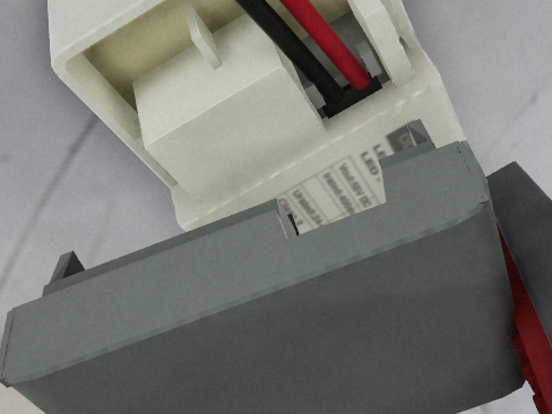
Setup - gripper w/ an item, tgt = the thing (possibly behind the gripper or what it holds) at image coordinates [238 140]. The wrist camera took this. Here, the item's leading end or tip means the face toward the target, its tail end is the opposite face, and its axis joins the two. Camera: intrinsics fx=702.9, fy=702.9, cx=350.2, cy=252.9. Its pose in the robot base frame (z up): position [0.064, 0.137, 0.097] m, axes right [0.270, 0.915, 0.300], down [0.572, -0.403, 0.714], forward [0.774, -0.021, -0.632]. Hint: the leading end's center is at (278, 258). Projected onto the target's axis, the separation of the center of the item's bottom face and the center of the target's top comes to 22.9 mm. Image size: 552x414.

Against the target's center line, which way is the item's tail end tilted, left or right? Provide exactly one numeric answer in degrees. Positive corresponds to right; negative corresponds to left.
-5.9
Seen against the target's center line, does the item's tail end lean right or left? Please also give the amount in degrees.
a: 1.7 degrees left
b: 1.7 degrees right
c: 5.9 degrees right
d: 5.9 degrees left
d
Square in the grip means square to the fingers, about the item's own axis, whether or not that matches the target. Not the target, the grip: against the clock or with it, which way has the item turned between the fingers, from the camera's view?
with
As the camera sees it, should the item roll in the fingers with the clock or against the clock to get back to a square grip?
against the clock
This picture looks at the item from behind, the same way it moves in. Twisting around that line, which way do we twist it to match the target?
Counterclockwise.
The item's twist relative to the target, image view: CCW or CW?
CW
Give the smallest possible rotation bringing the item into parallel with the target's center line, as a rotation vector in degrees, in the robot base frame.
[-5, 6, 0]
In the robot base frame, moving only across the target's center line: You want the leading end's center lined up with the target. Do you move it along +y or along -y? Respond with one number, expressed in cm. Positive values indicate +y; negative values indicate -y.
-0.1
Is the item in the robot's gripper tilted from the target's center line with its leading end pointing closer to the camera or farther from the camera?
Farther
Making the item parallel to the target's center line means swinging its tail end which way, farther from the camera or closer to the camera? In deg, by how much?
5.0 degrees farther
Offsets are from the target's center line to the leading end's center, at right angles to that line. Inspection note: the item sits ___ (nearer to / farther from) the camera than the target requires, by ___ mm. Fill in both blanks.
Nearer to, 3 mm
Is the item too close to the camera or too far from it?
Too close
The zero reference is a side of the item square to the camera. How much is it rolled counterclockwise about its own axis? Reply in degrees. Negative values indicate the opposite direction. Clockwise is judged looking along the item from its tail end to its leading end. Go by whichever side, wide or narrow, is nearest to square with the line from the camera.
14.8
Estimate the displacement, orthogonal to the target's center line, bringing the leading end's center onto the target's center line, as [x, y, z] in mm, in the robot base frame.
[2.5, -0.6, 0.0]
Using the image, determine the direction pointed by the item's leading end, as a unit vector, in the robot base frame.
[0.10, 0.09, -0.99]
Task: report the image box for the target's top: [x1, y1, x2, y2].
[140, 63, 328, 208]
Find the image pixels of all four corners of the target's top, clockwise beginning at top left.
(140, 148), (281, 63), (328, 133), (200, 208)
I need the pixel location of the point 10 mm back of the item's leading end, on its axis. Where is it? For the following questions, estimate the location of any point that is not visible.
(291, 332)
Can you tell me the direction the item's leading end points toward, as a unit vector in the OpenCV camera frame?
[-0.19, -0.69, 0.70]
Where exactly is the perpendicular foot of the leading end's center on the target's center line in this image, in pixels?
(281, 274)
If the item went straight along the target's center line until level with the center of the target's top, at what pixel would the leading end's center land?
(234, 124)
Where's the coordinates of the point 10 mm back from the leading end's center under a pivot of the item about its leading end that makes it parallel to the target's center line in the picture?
(303, 335)
